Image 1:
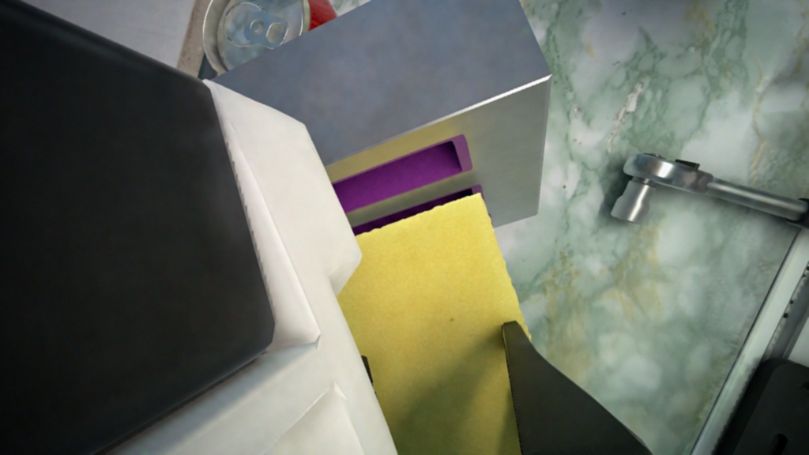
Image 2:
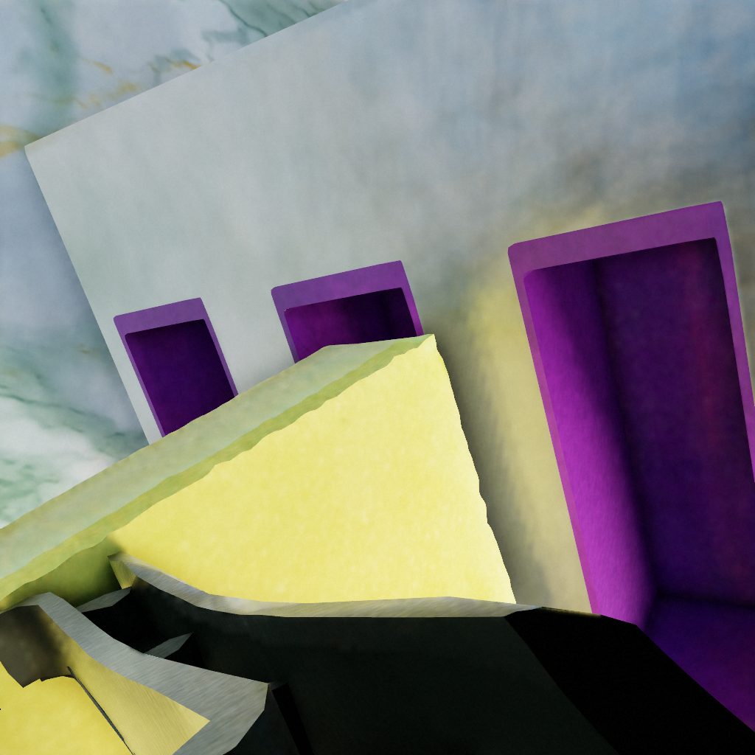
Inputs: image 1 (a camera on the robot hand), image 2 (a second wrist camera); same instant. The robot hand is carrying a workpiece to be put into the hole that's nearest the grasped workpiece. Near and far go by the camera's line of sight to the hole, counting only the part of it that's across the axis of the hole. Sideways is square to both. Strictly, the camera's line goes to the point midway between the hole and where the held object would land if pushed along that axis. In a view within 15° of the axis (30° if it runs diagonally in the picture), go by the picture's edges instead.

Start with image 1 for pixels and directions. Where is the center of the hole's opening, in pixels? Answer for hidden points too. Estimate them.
(397, 222)
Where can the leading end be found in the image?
(401, 222)
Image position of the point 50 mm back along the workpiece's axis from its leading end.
(437, 343)
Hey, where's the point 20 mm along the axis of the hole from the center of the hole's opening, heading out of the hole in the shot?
(407, 266)
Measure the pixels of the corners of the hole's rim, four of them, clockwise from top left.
(313, 240), (471, 187), (478, 205), (338, 250)
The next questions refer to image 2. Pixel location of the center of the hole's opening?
(404, 505)
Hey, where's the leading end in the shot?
(449, 544)
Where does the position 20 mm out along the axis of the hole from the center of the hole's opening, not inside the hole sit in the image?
(337, 582)
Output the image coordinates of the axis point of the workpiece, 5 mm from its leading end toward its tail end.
(429, 563)
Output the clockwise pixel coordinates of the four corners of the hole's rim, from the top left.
(281, 306), (405, 287), (519, 689), (404, 667)
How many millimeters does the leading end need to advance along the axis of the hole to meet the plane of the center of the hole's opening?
4.0 mm
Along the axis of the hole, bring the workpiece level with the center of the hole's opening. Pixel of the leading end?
(460, 529)
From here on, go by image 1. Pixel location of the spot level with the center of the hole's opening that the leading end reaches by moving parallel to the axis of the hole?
(399, 214)
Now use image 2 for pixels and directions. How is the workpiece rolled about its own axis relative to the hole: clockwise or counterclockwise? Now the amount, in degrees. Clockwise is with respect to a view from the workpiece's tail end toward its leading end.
counterclockwise, 1.3 degrees
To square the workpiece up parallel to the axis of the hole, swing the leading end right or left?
left
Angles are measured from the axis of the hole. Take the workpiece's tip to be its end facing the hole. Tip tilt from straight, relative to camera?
8.7° toward the camera.
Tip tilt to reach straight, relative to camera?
8.7° away from the camera.
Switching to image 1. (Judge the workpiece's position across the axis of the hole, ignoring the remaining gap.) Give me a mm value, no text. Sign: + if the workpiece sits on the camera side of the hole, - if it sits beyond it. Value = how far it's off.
9.7
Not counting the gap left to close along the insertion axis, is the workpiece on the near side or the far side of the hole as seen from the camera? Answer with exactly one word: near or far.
near
